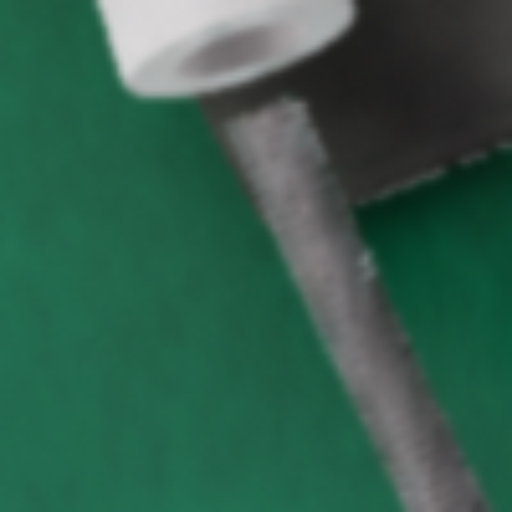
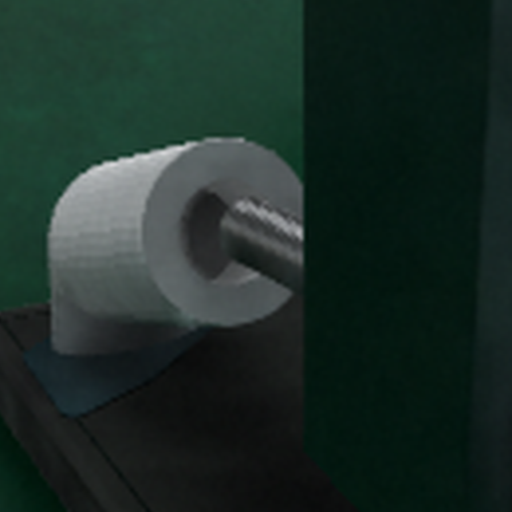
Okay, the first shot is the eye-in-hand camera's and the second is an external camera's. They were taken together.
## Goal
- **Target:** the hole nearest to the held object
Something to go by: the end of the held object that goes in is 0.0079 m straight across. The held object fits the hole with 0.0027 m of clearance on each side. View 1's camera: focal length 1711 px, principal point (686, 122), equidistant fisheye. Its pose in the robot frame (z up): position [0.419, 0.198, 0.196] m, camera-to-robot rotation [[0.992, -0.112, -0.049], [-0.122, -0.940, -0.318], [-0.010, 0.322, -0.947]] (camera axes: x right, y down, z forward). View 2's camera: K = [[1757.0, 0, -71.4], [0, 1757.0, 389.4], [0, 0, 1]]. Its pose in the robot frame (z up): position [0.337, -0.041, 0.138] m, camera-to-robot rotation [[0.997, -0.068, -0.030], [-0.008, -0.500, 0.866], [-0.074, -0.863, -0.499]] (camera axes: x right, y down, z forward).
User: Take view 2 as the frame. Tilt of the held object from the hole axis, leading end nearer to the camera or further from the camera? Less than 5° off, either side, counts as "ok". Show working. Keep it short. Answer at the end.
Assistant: Leading end at (248, 230)
10 mm back along its center line: (286, 248)
If it were straight, that would be at (284, 227)
The difference has a component of 1.9 px further from the camera
At about 7.94 px/mm, that's 1.9 / 7.94 = 0.2 mm
Its rear end leans asin(0.2 / 10) = 1° that way, so its leading end points nearer to the camera
Final answer: ok

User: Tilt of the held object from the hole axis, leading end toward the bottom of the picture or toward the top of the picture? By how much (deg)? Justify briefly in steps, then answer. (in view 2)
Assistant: Leading end at (248, 230)
10 mm back along its center line: (286, 248)
If it were straight, that would be at (284, 227)
The difference has a component of 22.0 px toward the bottom of the picture
At about 8.61 px/mm, that's 22.0 / 8.61 = 2.6 mm
Its rear end leans asin(2.6 / 10) = 15° that way, so its leading end points toward the top of the picture
Final answer: 15° up

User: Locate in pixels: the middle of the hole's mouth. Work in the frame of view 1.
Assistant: (241, 50)

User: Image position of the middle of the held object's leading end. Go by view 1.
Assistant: (260, 108)

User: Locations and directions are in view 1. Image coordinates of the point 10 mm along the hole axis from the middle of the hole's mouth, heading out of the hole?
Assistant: (273, 146)

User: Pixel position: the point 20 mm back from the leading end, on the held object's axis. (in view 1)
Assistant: (346, 298)

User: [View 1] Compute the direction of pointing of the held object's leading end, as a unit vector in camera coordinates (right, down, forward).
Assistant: [-0.39, -0.91, -0.12]

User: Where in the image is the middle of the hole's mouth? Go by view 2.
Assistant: (228, 232)

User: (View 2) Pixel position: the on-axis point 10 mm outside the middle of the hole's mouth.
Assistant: (262, 229)

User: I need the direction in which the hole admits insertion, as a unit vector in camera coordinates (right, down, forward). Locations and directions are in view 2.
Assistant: [-0.24, -0.05, 0.97]

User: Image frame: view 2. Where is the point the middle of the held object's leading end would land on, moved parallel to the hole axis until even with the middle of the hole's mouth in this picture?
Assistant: (228, 232)

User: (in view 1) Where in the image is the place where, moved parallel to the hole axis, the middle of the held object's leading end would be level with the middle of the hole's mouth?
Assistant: (241, 50)

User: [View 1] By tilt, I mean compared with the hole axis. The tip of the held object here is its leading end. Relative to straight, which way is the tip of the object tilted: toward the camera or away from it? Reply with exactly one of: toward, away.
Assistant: toward

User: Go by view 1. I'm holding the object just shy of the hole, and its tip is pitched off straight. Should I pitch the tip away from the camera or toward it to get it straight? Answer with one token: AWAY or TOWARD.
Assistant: AWAY
